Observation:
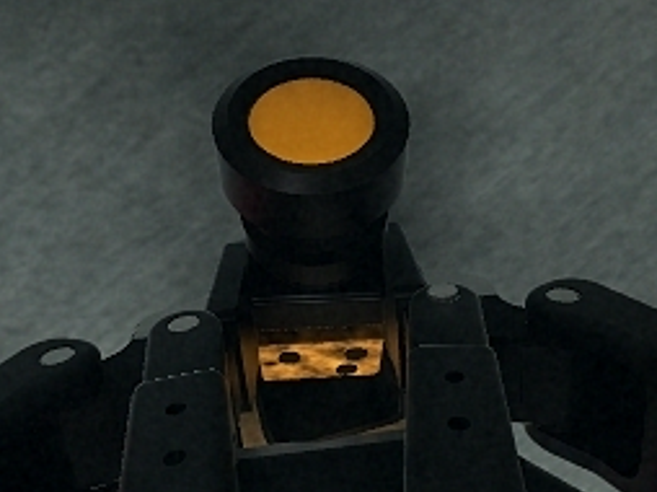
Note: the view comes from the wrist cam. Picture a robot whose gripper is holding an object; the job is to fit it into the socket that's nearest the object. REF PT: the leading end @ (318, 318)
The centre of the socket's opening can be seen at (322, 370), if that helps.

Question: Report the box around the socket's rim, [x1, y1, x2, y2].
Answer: [245, 305, 408, 451]
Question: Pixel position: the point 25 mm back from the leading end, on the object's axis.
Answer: (316, 263)
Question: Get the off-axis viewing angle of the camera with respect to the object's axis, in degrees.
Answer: 29.0 degrees
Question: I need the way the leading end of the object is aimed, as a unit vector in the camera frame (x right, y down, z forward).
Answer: [-0.04, 0.59, 0.81]
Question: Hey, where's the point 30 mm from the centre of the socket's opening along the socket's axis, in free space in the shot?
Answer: (316, 291)
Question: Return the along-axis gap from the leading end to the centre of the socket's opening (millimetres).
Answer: 14.9 mm
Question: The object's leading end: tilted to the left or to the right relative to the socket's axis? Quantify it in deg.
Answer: Left, 0.9 degrees
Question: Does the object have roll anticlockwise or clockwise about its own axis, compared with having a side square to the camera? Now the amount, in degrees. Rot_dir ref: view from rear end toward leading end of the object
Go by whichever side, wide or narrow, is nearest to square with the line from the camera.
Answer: Anticlockwise, 0.6 degrees
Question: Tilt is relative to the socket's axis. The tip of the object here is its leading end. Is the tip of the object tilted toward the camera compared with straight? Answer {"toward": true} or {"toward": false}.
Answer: {"toward": false}
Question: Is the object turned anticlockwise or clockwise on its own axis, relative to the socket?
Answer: Clockwise
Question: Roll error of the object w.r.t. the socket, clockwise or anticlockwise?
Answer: Clockwise
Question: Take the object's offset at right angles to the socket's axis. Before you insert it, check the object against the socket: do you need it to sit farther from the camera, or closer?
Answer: Closer
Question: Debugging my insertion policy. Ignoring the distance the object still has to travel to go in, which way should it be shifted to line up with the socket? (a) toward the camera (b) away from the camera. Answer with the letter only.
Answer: a
